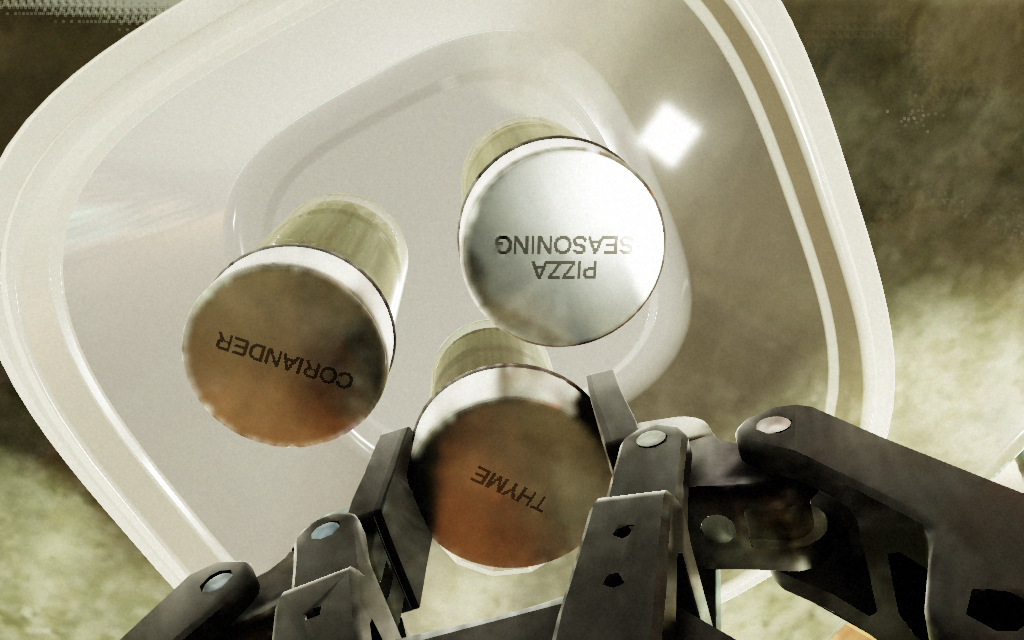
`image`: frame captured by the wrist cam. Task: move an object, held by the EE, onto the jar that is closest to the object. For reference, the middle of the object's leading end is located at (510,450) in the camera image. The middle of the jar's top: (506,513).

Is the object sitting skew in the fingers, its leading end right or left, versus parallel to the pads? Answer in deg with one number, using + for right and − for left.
+2
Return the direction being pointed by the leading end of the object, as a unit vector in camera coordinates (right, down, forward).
[-0.01, -0.39, 0.92]
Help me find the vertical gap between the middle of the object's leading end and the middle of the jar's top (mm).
5.3 mm
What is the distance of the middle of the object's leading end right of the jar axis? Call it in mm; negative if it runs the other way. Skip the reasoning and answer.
+2.7
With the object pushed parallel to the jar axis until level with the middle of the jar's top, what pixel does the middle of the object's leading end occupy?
(508,438)
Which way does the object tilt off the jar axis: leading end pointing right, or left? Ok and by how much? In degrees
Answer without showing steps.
right, 4°
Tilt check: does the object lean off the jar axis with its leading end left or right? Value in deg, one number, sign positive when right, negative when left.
+4
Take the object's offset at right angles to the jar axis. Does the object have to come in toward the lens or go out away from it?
out
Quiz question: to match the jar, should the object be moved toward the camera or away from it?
Away from it
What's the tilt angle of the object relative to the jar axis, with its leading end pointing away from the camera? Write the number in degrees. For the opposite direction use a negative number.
-2
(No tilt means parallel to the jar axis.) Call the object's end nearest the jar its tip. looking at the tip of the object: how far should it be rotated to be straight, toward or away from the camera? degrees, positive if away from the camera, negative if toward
+2°
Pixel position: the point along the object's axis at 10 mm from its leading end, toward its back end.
(510,476)
